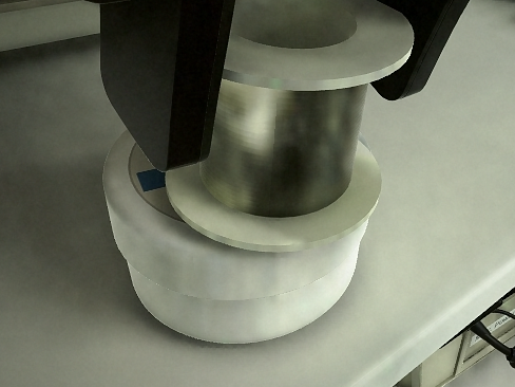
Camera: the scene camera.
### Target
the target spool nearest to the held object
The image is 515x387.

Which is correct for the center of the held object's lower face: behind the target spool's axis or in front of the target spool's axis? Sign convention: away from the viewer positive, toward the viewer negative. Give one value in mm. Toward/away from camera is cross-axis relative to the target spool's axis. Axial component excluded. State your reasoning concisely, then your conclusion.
Leading end at (277, 176), target spool at (246, 153)
Gap along the axis ≈ 2.1 mm
Pushed straight on, it lands at (276, 184)
Its miss has a component of 30.1 px toward the viewer
Scale that way ≈ 2.81 px/mm
Offset = 30.1 / 2.81 = 10.7 mm
Final answer: -10.7
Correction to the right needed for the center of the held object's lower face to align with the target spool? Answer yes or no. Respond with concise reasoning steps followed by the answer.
Leading end at (277, 176), target spool at (246, 153)
Gap along the axis ≈ 2.1 mm
Pushed straight on, it lands at (276, 184)
Its miss has a component of 30.7 px to the right
Scale that way ≈ 4.91 px/mm
Offset = 30.7 / 4.91 = 6.3 mm
Final answer: no
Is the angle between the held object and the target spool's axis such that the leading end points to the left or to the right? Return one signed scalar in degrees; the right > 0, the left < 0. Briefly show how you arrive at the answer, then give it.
Leading end at (277, 176)
30 mm back along its center line: (283, 32)
If it were straight, that would be at (282, 33)
The difference has a component of 1.2 px to the right
At about 5.98 px/mm, that's 1.2 / 5.98 = 0.2 mm
Its upper end leans asin(0.2 / 30) = 0° that way
Final answer: 0
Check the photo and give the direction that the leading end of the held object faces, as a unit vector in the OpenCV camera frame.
[-0.15, 0.78, 0.61]
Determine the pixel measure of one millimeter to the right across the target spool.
4.8
